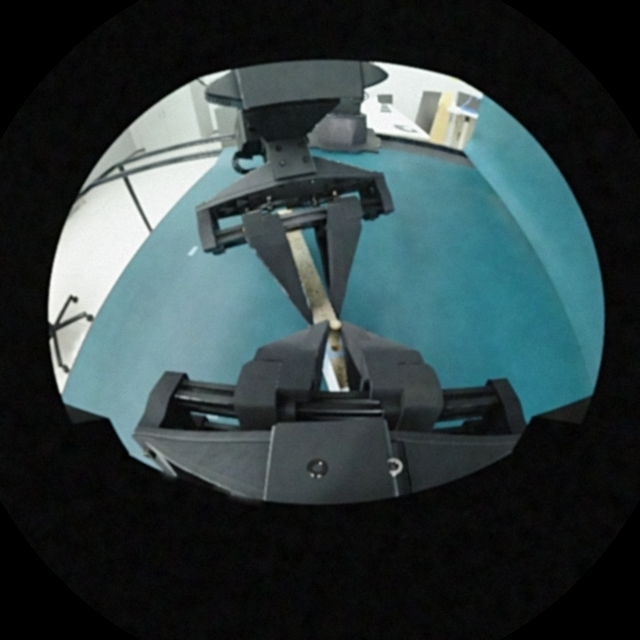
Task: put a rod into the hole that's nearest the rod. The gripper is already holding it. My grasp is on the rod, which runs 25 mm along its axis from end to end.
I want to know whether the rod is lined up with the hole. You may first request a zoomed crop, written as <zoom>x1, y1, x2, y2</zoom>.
<zoom>280, 280, 380, 380</zoom>
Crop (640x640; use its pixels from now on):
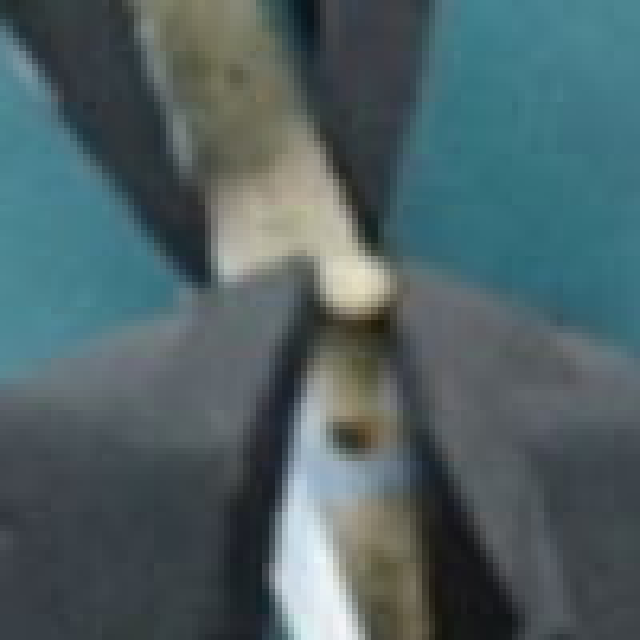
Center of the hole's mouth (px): x=358, y=428
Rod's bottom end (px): x=345, y=398
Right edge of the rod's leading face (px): x=380, y=402
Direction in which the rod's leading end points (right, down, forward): [0.00, 0.53, 0.85]
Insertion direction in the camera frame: [0.01, 0.54, 0.84]
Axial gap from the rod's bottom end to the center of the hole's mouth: 5.7 mm
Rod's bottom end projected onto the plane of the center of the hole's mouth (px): x=343, y=421
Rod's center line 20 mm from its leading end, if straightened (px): x=353, y=308
